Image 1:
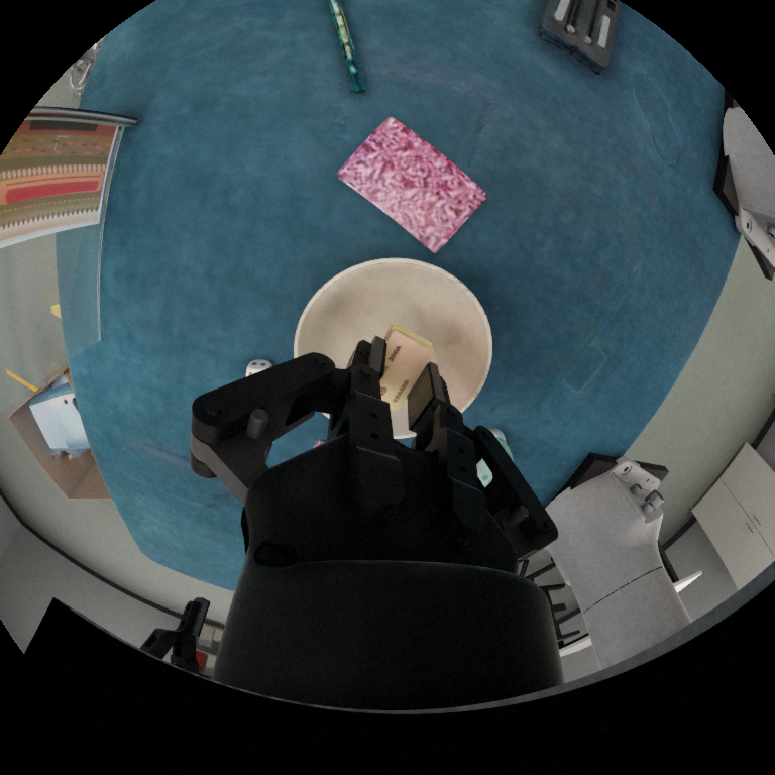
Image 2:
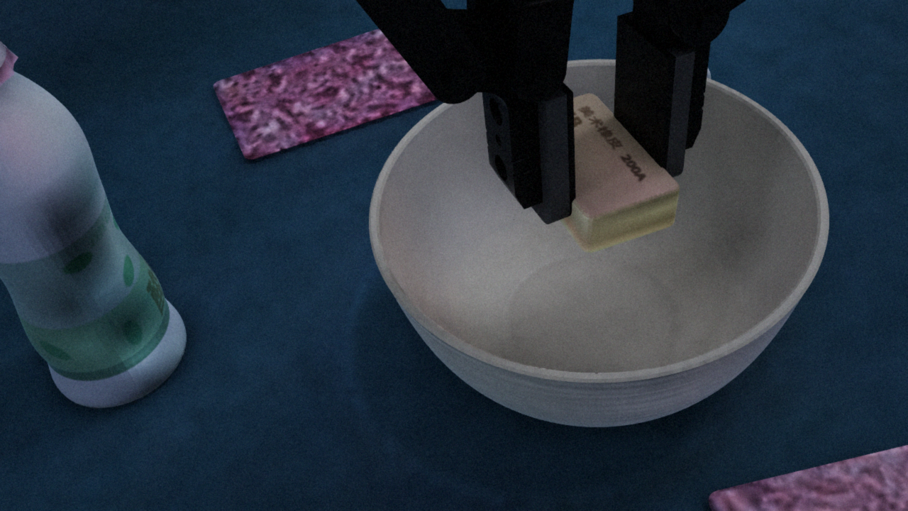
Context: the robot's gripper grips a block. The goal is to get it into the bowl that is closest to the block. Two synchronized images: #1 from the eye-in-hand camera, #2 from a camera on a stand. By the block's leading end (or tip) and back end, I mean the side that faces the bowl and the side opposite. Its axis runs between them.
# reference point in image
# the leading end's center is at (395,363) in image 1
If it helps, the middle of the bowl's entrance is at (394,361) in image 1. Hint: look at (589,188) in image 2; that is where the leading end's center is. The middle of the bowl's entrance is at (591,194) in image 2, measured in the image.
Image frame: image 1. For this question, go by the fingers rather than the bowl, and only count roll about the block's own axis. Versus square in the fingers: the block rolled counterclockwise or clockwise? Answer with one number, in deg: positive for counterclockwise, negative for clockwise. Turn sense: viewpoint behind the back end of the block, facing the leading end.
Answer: -0.1

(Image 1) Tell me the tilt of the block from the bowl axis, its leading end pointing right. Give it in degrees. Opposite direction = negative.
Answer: 2.0

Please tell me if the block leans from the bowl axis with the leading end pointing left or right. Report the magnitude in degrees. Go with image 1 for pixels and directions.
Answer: Right, 2.0°

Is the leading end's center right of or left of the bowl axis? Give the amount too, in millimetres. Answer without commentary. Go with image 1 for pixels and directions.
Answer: Right, 0.5 mm

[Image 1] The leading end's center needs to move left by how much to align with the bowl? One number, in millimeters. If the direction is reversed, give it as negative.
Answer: 0.5

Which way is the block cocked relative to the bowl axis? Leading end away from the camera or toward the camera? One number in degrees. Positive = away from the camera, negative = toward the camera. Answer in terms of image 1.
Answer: 2.1

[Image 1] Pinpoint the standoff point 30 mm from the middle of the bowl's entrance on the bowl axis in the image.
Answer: (397,388)

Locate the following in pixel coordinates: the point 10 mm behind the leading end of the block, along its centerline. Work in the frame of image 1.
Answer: (395,371)

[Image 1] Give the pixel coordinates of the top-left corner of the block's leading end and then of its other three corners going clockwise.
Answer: (393,321), (434,342), (397,401), (359,384)

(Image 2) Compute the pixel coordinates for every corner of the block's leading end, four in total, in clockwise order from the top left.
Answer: (507,154), (590,126), (677,225), (587,260)

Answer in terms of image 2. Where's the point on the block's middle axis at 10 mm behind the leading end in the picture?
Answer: (591,159)

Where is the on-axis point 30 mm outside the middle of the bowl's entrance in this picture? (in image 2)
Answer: (591,102)

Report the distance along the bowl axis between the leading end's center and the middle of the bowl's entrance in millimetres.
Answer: 2.4 mm

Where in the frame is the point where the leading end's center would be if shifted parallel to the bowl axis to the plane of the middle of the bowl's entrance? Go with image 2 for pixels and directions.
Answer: (589,195)

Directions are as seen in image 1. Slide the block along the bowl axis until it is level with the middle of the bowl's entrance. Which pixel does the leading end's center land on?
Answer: (395,361)

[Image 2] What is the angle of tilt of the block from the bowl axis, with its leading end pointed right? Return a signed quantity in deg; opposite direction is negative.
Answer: -2.8

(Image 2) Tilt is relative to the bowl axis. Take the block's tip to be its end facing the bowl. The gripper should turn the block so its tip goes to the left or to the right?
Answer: So the tip goes to the right.
